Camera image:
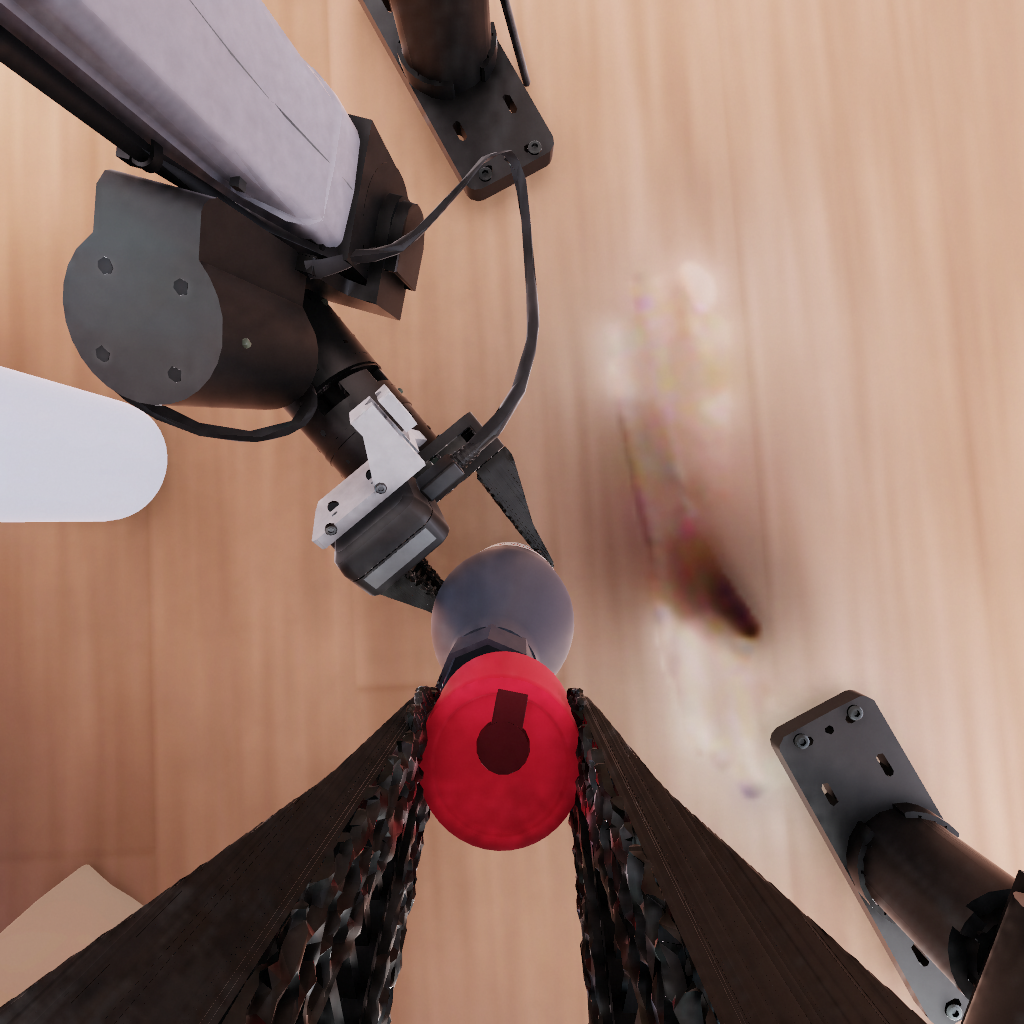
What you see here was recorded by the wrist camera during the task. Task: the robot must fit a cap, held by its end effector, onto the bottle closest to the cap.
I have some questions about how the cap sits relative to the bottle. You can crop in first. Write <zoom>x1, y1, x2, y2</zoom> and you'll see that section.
<zoom>360, 570, 640, 850</zoom>
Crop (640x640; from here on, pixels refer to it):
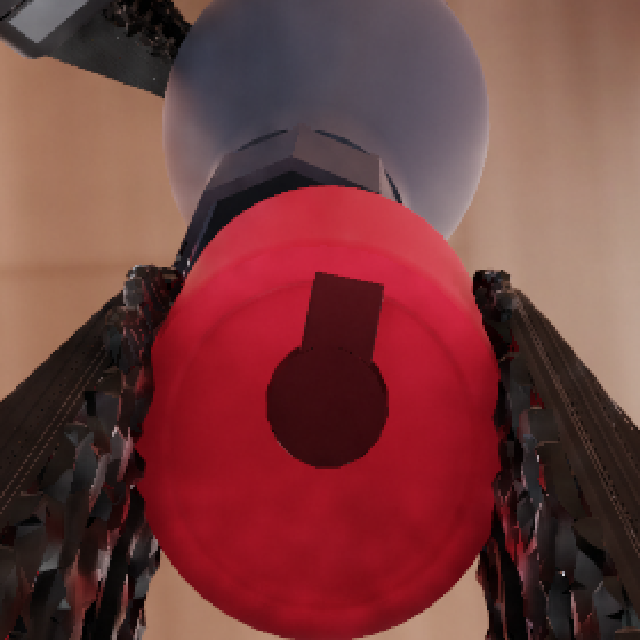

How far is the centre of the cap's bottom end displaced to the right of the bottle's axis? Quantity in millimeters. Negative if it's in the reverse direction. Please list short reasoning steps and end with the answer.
Leading end at (329, 343), bottle at (291, 284)
Gap along the axis ≈ 2.8 mm
Pushed straight on, it lands at (330, 331)
Its miss has a component of 45.8 px to the right
Scale that way ≈ 9.47 px/mm
Offset = 45.8 / 9.47 = 4.8 mm
=> +4.8

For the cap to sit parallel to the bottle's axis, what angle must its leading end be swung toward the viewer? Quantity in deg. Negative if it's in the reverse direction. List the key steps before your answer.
Leading end at (329, 343)
10 mm back along its center line: (324, 390)
If it were straight, that would be at (324, 395)
The difference has a component of 4.4 px toward the viewer
At about 11.14 px/mm, that's 4.4 / 11.14 = 0.4 mm
Its back end leans asin(0.4 / 10) = 2° that way, so its leading end points away from the viewer
=> +2

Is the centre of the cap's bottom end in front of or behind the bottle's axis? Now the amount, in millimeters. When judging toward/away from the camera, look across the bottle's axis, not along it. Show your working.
Leading end at (329, 343), bottle at (291, 284)
Gap along the axis ≈ 2.8 mm
Pushed straight on, it lands at (330, 331)
Its miss has a component of 39.4 px away from the viewer
Scale that way ≈ 9.63 px/mm
Offset = 39.4 / 9.63 = 4.1 mm
=> 4.1 mm behind
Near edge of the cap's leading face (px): (352, 185)
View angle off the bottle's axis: 22°
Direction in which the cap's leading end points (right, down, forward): [0.02, 0.08, 1.00]
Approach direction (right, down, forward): [0.03, 0.04, 1.00]
